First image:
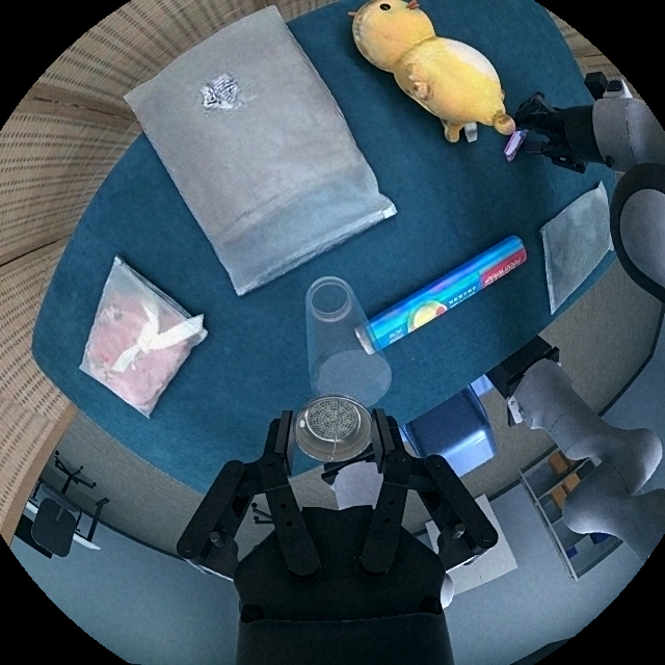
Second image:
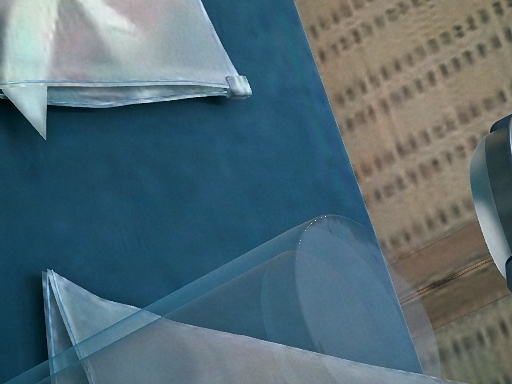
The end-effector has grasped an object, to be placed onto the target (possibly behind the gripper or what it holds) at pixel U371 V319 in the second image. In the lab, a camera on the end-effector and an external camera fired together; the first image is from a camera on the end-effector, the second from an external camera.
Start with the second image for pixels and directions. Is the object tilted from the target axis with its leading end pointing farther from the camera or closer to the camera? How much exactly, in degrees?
closer, 14°

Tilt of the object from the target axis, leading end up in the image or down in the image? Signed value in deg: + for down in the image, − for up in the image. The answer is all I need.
-10

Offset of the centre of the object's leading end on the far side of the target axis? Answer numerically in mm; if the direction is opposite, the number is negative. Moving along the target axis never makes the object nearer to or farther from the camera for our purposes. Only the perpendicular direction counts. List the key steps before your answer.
The second image: leading end at (490, 220), target at (371, 319)
The first image: leading end at (332, 419), target at (352, 384)
Let g be the gap along the axis, d the offset away from the second image's camera, and s the offset downward in the second image
s ≈ -10.3 mm
In the second image it looks 42.5 mm out along the axis: 0.87 g + 0.5 d + 0.01 s = 42.5
In the first image it looks 20.4 mm out along the axis: 0.67 g - 0.6 d - 0.45 s = 20.4
Solving: g = 39.0 mm, d = 17.3 mm
Answer: 17.3

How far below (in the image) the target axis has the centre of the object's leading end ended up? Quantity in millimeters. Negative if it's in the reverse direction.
-10.3
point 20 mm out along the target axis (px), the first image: (356, 401)
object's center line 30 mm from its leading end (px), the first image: (334, 446)
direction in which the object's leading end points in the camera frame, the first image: [-0.03, -0.23, 0.97]
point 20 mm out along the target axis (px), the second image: (427, 292)
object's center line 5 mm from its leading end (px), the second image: (507, 215)
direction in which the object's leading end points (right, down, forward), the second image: [-0.91, 0.29, 0.31]
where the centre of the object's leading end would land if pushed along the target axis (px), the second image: (381, 274)
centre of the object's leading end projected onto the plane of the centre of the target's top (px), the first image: (327, 382)
